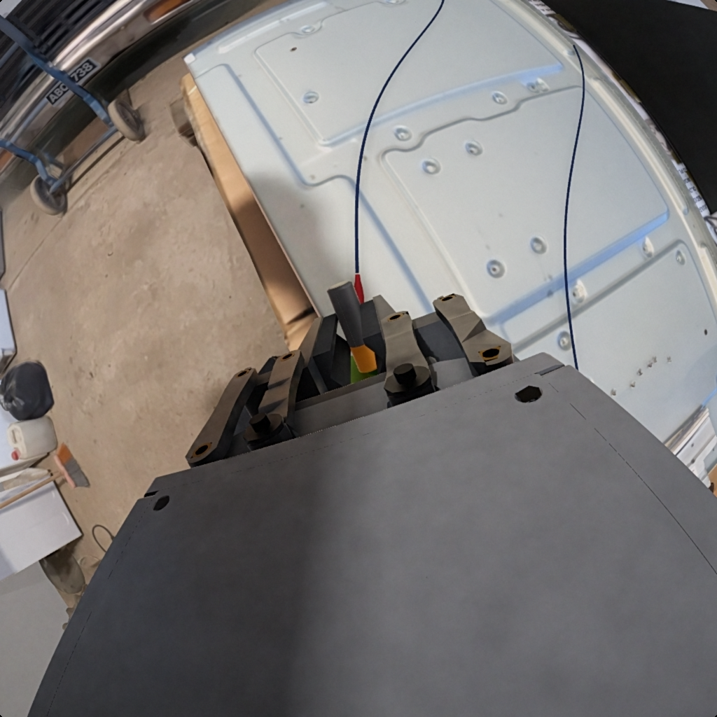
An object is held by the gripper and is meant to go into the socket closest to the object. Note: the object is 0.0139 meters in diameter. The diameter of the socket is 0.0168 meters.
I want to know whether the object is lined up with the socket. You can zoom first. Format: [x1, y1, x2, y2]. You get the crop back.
[300, 280, 450, 430]
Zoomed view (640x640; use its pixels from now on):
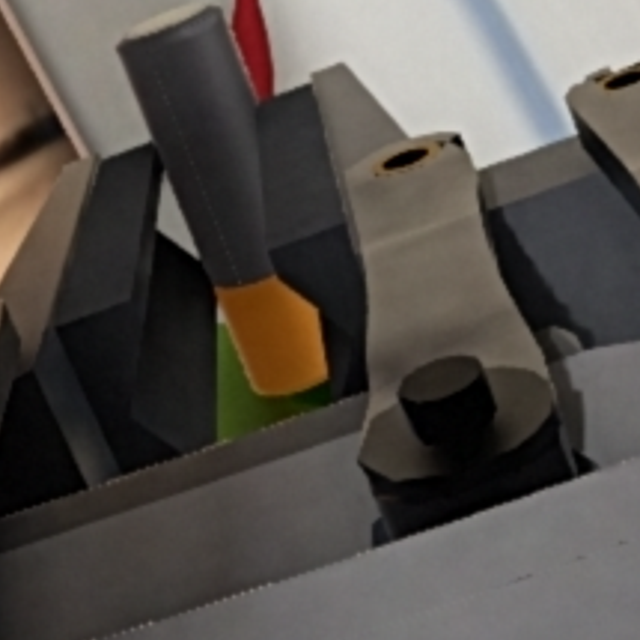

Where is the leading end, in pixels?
(306,379)

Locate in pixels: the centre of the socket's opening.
(338,366)

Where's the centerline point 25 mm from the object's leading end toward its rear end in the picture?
(239,207)

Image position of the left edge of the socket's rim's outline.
(278,386)

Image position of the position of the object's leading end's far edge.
(301,361)

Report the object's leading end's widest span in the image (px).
94

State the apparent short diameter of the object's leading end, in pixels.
37

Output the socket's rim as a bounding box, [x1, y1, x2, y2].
[277, 329, 400, 405]

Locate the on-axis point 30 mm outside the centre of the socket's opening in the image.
(274,169)

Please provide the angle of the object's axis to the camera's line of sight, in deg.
66.7

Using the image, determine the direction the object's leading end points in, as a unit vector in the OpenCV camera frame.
[0.35, 0.87, 0.36]

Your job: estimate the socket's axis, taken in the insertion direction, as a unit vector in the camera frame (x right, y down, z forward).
[0.29, 0.81, 0.50]

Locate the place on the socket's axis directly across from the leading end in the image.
(336,359)

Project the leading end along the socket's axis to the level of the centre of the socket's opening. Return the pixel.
(309,385)

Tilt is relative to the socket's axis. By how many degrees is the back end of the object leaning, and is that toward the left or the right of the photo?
2.5°, toward the left.

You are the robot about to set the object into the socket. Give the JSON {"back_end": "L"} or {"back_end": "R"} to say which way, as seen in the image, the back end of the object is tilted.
{"back_end": "L"}

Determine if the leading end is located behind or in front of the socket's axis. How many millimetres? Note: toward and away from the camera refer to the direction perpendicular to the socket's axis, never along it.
2 mm in front

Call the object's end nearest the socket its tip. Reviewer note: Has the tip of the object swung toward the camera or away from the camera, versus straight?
The tip has swung 9.2° toward the camera.

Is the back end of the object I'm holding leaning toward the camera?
No.
